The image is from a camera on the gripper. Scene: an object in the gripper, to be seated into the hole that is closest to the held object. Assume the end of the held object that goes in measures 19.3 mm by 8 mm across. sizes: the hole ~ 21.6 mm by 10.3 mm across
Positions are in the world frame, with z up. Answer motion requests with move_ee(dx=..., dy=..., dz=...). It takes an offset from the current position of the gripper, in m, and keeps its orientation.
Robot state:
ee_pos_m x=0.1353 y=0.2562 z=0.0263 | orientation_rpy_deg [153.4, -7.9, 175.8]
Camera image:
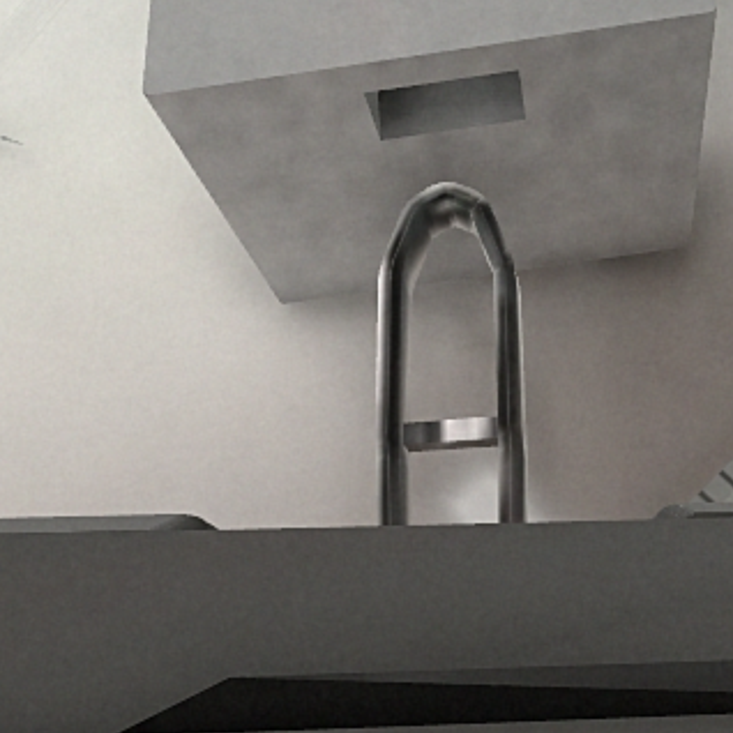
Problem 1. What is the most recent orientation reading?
[153.4, -7.9, 175.8]
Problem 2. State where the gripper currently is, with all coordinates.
x=0.1353 y=0.2562 z=0.0263
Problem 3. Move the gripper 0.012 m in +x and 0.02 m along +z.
move_ee(dx=0.0120, dy=0.0000, dz=0.0200)
